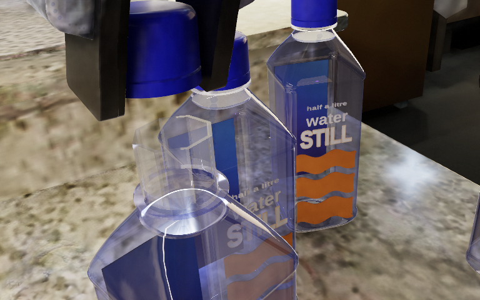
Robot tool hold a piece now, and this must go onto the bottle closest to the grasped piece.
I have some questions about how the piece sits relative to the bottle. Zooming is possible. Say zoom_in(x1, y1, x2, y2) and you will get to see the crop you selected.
zoom_in(30, 0, 270, 240)
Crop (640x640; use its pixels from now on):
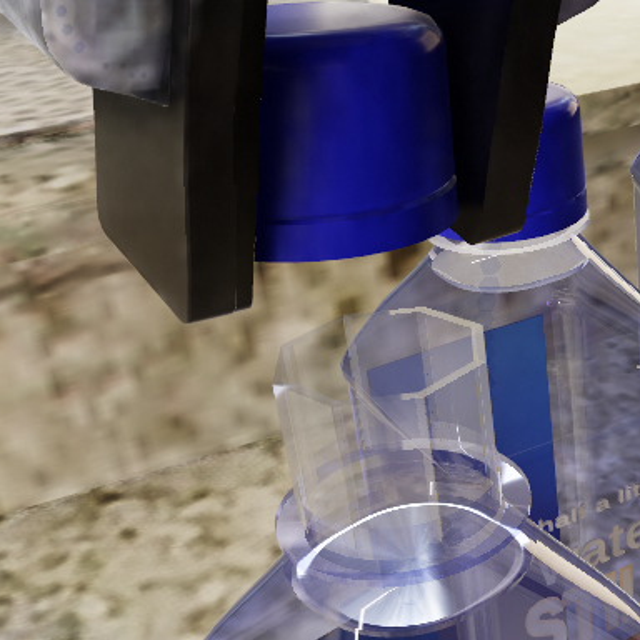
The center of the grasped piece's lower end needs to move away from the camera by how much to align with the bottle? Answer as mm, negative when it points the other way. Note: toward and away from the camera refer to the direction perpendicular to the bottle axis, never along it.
-5.0
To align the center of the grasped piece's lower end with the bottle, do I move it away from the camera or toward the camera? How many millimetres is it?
toward, 5.0 mm
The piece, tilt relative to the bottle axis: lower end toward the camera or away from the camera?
toward
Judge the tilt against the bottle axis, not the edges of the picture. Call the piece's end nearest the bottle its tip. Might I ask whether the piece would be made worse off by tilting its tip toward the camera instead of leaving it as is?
Yes
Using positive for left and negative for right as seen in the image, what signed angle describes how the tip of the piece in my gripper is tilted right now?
3°
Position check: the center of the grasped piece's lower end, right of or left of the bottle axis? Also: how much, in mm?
left, 4.5 mm
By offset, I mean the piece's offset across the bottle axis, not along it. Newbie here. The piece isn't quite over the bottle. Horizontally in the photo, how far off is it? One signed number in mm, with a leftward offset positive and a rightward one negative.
+4.5 mm
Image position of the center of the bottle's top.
(381, 353)
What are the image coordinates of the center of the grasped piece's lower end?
(320, 219)
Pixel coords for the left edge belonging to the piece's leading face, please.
(178, 230)
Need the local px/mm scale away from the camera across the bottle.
3.7
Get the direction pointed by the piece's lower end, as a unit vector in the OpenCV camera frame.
[0.02, 0.91, 0.41]
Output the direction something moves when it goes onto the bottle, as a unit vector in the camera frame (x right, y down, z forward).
[0.07, 0.88, 0.48]
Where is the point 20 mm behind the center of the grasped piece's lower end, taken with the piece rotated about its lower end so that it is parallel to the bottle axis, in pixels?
(291, 43)
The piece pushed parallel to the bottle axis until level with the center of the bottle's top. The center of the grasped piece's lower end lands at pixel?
(340, 341)
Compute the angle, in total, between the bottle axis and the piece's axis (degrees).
5°
